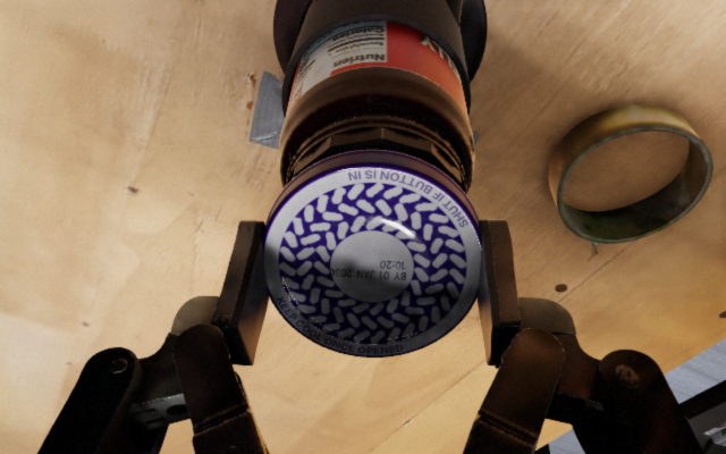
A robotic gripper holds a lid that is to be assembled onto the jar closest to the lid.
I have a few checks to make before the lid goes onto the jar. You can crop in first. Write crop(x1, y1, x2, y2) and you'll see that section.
crop(240, 60, 540, 360)
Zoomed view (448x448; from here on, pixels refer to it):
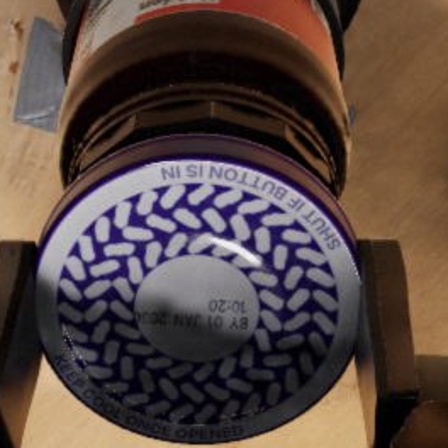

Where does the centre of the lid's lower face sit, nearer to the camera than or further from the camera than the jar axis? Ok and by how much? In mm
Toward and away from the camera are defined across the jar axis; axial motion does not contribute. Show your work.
Leading end at x=197, y=289, jar at x=201, y=232
Gap along the axis ≈ 18.3 mm
Pushed straight on, it lands at x=198, y=229
Its miss has a component of 2.8 px nearer to the camera
Scale that way ≈ 3.46 px/mm
Offset = 2.8 / 3.46 = 0.8 mm
Answer: nearer, 0.8 mm

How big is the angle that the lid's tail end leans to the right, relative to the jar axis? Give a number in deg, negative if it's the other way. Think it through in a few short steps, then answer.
Leading end at x=197, y=289
10 mm back along its center line: x=196, y=315
If it were straight, that would be at x=197, y=326
The difference has a component of 0.8 px to the left
At about 5.23 px/mm, that's 0.8 / 5.23 = 0.2 mm
Its tail end leans asin(0.2 / 10) = 1° that way, so its leading end points to the right
Answer: -1

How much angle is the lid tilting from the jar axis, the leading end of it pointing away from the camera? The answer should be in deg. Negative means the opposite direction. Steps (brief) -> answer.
Leading end at x=197, y=289
10 mm back along its center line: x=196, y=315
If it were straight, that would be at x=197, y=326
The difference has a component of 9.7 px nearer to the camera
At about 3.56 px/mm, that's 9.7 / 3.56 = 2.7 mm
Its tail end leans asin(2.7 / 10) = 16° that way, so its leading end points further from the camera
Answer: 16
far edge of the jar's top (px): x=200, y=324
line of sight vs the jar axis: 41 deg
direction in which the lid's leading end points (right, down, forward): [0.04, -0.45, 0.89]
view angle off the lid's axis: 29 deg
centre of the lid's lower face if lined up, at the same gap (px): x=200, y=292
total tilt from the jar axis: 16 deg
